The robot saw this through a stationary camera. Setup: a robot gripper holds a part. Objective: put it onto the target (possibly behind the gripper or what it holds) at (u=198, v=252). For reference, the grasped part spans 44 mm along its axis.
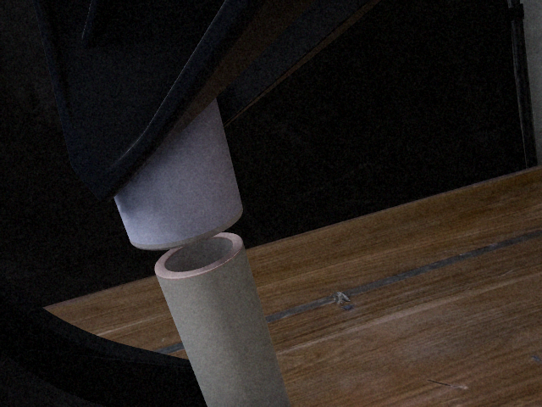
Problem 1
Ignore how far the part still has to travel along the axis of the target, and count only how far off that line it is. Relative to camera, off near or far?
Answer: Far
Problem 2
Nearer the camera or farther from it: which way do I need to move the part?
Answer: Nearer the camera.
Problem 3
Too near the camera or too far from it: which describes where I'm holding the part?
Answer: Too far from it.
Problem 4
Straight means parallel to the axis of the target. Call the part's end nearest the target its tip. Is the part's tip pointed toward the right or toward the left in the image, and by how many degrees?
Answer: Toward the left, 2°
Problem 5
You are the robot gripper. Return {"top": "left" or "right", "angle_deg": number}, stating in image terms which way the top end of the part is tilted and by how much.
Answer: {"top": "right", "angle_deg": 2}
